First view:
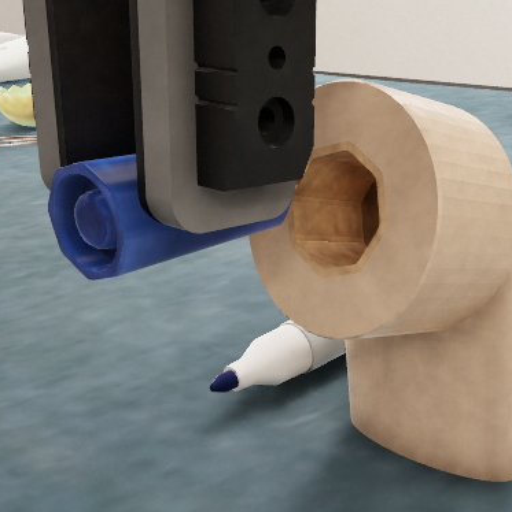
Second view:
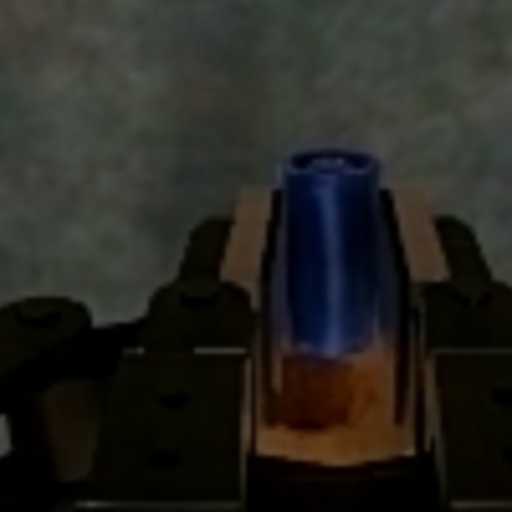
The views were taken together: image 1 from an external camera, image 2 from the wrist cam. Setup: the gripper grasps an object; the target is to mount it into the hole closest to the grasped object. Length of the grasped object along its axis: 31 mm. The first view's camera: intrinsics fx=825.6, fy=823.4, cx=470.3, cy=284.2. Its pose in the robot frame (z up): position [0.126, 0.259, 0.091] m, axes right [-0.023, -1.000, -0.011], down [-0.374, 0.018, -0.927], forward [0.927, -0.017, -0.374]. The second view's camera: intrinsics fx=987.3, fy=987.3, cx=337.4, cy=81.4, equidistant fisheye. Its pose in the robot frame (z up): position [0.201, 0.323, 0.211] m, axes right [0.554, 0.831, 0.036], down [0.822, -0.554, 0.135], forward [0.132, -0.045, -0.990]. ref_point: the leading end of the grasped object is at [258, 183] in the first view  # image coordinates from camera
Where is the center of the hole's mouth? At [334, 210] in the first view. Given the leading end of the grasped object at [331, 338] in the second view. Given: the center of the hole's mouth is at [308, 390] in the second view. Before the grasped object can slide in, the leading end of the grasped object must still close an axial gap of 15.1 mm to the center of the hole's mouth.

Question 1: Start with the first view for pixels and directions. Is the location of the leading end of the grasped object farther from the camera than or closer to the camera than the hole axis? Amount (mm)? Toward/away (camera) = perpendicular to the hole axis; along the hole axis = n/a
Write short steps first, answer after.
The first view: leading end at [258, 183], hole at [334, 210]
The second view: leading end at [331, 338], hole at [308, 390]
Let g be the gap along the axis, d the offset away from the first view's camera, and s the offset downward in the first view
s ≈ -3.0 mm
In the first view it looks 12.5 mm out along the axis: 0.69 g + 0.73 d + 0.01 s = 12.5
In the second view it looks 3.3 mm across the axis (right is positive): 0.99 d - 0.11 s = 3.3
Solving: g = 15.0 mm, d = 3.0 mm
So: farther, 3.0 mm

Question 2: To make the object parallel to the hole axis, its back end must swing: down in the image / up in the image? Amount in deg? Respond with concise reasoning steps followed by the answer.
Leading end at [258, 183]
30 mm back along its center line: [91, 221]
If it were straight, that would be at [83, 163]
The difference has a component of 57.1 px down in the image
At about 7.55 px/mm, that's 57.1 / 7.55 = 7.6 mm
Its back end leans asin(7.6 / 30) = 15° that way, so its leading end points up in the image
So: up, 15°

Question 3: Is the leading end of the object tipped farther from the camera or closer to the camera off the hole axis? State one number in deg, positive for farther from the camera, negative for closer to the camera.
2

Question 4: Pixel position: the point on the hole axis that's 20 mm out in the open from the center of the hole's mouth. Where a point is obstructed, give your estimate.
[245, 201]

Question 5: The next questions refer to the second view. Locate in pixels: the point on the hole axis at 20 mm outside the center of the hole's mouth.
[313, 304]

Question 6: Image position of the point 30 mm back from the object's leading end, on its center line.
[330, 167]

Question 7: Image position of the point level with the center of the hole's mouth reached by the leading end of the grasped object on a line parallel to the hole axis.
[326, 401]

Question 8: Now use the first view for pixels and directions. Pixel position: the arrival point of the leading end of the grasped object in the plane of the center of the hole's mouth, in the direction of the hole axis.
[323, 191]
